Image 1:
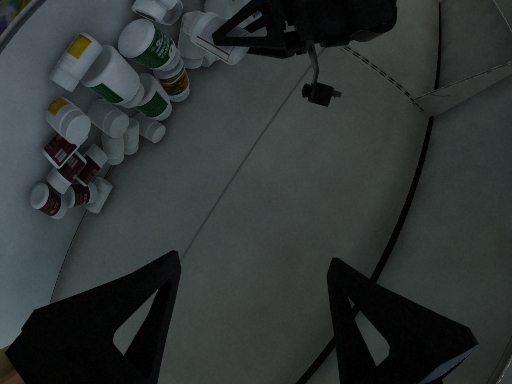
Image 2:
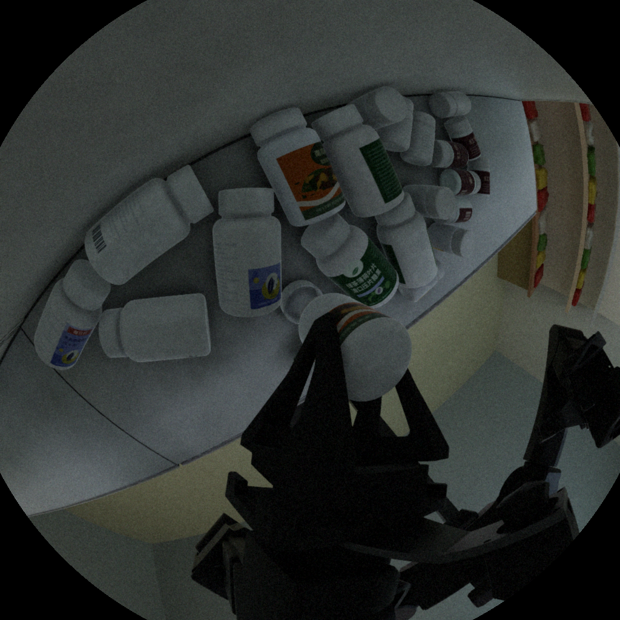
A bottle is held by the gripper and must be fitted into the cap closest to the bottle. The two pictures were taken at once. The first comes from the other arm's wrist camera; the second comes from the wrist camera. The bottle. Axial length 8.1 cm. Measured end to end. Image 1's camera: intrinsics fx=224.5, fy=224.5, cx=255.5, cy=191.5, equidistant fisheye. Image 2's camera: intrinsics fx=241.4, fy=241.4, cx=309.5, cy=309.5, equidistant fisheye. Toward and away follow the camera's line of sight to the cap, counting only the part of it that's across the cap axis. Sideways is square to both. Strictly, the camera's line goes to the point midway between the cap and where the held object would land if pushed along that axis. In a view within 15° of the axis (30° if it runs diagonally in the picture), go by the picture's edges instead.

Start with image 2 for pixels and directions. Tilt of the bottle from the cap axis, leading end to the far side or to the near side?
Far side
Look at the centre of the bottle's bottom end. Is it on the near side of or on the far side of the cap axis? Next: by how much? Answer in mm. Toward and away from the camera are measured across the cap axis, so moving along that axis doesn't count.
4.1 mm to the near side
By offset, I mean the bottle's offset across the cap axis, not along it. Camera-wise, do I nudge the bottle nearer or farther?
farther
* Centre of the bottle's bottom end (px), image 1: x=191, y=21
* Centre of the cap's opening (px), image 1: x=172, y=12
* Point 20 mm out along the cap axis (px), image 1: x=183, y=15
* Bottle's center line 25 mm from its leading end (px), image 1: x=206, y=29
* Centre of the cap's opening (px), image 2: x=304, y=305
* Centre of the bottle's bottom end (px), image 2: x=320, y=317
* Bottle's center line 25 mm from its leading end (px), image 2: x=333, y=328
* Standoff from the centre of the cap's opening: 34.9 mm
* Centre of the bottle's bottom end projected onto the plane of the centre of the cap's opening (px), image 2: x=304, y=300
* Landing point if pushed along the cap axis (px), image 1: x=172, y=15
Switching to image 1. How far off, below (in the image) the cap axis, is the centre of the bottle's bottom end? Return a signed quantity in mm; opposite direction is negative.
4.3
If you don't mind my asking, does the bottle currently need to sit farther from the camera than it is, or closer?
closer
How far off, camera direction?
2.3 mm too far from the camera.
